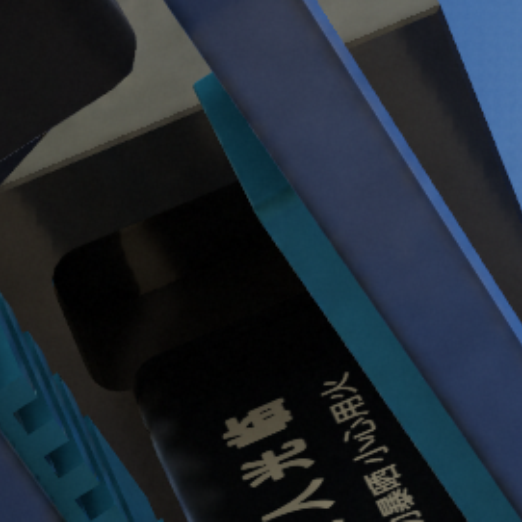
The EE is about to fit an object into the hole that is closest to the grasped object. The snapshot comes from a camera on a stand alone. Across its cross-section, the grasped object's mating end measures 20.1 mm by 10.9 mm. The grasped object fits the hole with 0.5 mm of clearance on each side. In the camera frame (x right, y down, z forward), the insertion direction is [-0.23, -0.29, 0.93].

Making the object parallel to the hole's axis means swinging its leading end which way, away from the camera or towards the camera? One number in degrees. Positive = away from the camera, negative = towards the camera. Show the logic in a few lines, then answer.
Leading end at [270, 366]
10 mm back along its center line: [305, 436]
If it were straight, that would be at [291, 415]
The difference has a component of 26.8 px away from the camera
At about 12.78 px/mm, that's 26.8 / 12.78 = 2.1 mm
Its back end leans asin(2.1 / 10) = 12° that way, so its leading end points towards the camera
=> 12
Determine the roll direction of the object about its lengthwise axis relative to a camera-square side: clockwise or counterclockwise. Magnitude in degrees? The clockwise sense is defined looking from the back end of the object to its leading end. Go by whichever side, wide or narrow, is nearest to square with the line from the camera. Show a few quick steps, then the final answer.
Across its leading end, its midline runs from [142, 421] to [396, 311]
Square to the camera, that would run from [146, 427] to [393, 304]
So it's rolled about 4° clockwise
=> Clockwise, 4°
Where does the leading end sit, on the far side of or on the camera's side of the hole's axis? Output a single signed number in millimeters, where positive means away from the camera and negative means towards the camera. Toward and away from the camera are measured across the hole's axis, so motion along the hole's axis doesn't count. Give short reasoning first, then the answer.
Leading end at [270, 366], hole at [205, 276]
Gap along the axis ≈ 3.1 mm
Pushed straight in, it lands at [263, 351]
Its miss has a component of 91.2 px away from the camera
Scale that way ≈ 12.65 px/mm
Offset = 91.2 / 12.65 = 7.2 mm
=> 7.2
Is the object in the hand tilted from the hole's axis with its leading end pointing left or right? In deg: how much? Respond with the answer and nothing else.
Left, 2°
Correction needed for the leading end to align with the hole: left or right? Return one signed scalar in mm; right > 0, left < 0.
-1.8
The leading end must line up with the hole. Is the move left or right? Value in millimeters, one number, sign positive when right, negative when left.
-1.8
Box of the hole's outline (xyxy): [41, 150, 368, 402]
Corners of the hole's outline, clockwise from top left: [41, 262], [311, 150], [368, 290], [100, 402]
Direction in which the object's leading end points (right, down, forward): [-0.33, -0.45, 0.83]
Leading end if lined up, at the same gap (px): [212, 291]
